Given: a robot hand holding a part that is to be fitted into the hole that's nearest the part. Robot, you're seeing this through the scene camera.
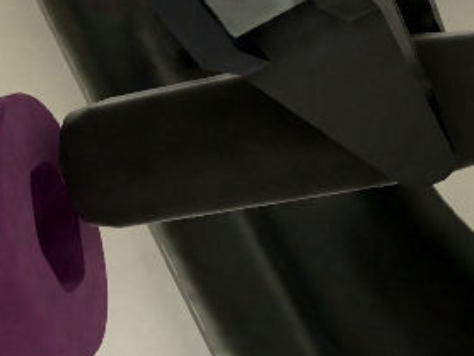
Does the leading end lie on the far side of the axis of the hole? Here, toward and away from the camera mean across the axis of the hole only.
yes
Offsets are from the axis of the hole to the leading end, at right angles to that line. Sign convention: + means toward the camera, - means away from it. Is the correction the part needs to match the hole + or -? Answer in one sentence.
The correction is +.
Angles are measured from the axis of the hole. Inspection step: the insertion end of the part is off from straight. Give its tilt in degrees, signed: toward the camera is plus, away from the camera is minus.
-7°
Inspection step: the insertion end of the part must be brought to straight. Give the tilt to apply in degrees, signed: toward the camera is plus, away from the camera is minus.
7°
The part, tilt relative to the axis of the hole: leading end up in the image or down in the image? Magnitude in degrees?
up, 4°
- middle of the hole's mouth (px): (58, 226)
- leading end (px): (76, 170)
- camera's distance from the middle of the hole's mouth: 17.8 cm
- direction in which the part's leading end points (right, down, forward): [-0.93, 0.14, 0.33]
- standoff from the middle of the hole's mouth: 2.9 mm
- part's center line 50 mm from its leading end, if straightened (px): (427, 80)
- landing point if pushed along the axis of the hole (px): (57, 174)
